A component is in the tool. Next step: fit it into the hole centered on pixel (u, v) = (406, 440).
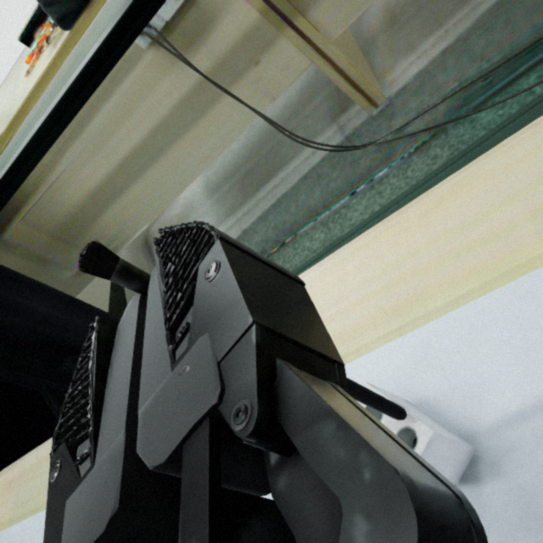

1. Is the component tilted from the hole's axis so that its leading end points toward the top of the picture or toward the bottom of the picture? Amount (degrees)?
down, 4 degrees
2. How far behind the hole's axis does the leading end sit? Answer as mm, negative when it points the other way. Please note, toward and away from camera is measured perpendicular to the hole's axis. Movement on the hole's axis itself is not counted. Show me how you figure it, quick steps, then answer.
Leading end at (404, 416), hole at (406, 440)
Gap along the axis ≈ 2.7 mm
Pushed straight in, it lands at (408, 417)
Its miss has a component of 5.2 px away from the viewer
Scale that way ≈ 2.0 px/mm
Offset = 5.2 / 2.0 = 2.6 mm
Answer: +2.6
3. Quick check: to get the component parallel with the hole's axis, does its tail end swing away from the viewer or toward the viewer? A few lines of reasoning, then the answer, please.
Leading end at (404, 416)
50 mm back along its center line: (320, 373)
If it were straight, that would be at (330, 385)
The difference has a component of 14.7 px away from the viewer
At about 1.88 px/mm, that's 14.7 / 1.88 = 7.8 mm
Its tail end leans asin(7.8 / 50) = 9° that way, so its leading end points toward the viewer
Answer: toward
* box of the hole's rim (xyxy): [396, 427, 416, 452]
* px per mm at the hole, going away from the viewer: 2.0
